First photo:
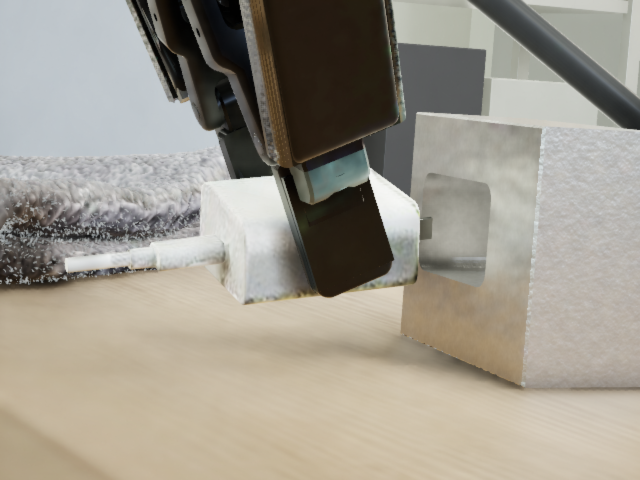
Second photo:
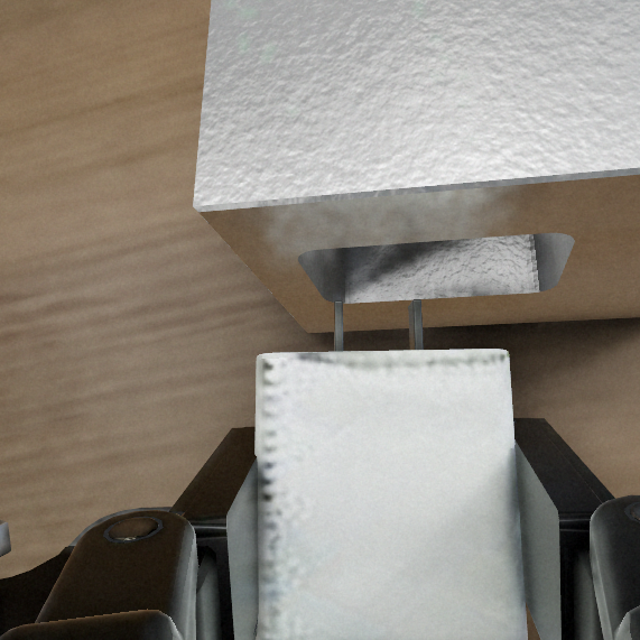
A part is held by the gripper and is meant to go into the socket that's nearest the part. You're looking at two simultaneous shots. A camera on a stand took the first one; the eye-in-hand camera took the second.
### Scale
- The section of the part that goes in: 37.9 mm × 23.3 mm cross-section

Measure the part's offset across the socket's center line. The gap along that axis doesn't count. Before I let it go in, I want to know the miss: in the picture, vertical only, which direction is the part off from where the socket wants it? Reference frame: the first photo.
Up
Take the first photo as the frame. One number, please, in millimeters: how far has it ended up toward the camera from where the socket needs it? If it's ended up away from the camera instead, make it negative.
-9.5 mm
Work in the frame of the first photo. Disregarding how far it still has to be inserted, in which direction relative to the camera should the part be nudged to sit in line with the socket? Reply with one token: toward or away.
toward
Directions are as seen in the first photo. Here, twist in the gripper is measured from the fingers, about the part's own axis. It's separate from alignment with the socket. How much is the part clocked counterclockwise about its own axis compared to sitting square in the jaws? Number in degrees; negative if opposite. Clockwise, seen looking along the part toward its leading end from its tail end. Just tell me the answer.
-5
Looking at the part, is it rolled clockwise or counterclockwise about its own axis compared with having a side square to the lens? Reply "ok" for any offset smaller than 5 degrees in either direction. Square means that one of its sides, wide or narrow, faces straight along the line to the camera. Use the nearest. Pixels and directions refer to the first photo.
clockwise
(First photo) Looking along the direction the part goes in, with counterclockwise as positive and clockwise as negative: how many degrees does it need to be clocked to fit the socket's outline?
12°
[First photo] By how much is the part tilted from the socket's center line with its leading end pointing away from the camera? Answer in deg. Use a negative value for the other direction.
-1
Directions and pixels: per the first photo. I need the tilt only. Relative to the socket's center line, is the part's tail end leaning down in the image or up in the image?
down
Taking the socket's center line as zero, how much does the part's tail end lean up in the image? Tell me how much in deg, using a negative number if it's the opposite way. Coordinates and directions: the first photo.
-8
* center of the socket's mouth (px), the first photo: (453, 228)
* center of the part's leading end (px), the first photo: (421, 220)
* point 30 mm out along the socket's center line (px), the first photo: (348, 225)
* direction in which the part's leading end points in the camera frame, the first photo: [0.94, -0.10, 0.33]
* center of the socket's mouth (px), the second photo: (434, 273)
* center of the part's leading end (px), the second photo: (376, 302)
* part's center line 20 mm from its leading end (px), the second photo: (380, 427)
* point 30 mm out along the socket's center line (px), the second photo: (443, 460)
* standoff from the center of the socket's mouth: 4.9 mm
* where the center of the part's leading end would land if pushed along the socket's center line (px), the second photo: (375, 275)
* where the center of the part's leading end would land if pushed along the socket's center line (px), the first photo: (438, 220)
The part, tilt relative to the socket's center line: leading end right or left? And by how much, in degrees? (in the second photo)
0 degrees
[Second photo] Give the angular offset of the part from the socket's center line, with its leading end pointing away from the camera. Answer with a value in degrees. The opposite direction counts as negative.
-8
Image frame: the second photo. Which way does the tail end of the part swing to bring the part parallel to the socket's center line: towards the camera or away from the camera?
towards
